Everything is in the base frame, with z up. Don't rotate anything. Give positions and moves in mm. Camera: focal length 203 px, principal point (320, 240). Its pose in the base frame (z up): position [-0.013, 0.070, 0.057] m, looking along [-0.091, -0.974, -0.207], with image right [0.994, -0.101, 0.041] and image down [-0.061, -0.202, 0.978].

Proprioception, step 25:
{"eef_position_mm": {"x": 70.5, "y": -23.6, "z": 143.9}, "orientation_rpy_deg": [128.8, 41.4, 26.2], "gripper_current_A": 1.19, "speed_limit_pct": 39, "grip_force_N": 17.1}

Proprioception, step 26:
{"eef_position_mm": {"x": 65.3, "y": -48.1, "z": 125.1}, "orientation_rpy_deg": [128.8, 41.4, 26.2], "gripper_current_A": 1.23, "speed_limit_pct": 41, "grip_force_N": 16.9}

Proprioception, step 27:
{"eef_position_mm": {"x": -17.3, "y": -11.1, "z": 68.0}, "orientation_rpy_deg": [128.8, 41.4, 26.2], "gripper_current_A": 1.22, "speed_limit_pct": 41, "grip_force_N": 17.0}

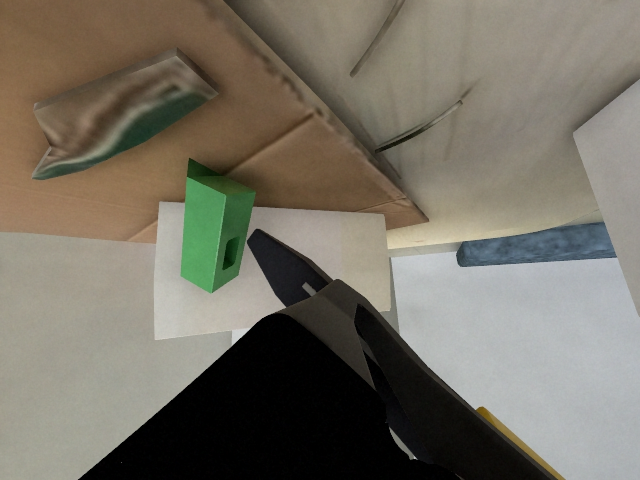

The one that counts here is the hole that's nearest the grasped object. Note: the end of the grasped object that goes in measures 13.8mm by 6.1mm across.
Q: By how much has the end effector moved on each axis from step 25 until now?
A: {"x": -87.8, "y": 12.5, "z": -75.9}
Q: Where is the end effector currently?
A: {"x": -17.3, "y": -11.1, "z": 68.0}
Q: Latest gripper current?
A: 1.22 A
